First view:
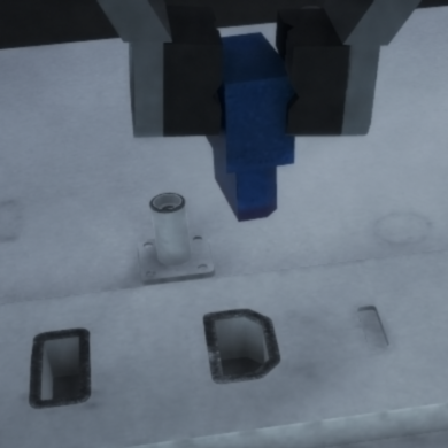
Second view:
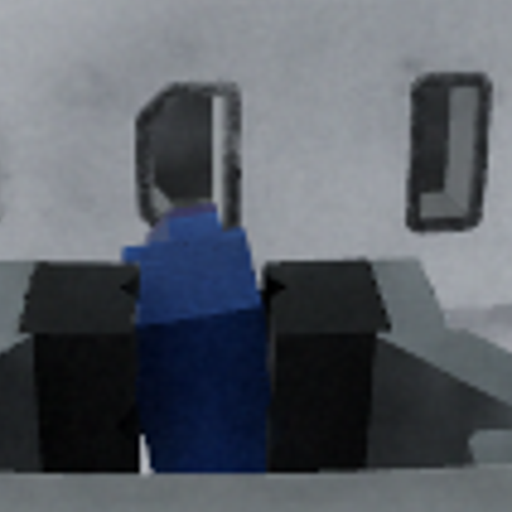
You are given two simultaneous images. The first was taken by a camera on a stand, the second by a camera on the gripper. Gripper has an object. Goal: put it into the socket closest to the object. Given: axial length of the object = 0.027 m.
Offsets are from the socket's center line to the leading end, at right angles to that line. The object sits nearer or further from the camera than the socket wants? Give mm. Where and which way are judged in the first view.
Further, 2.4 mm.

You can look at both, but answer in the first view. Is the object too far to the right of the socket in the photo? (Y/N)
Y

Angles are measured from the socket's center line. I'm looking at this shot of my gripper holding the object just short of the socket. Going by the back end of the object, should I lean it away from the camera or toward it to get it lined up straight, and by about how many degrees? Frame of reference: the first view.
Toward the camera, 2°

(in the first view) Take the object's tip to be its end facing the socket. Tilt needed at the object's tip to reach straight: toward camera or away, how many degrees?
Away, 2°

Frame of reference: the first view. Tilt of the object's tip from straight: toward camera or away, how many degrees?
Toward, 2°

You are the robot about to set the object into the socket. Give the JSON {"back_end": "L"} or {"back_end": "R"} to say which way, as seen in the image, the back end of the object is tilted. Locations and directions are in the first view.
{"back_end": "R"}
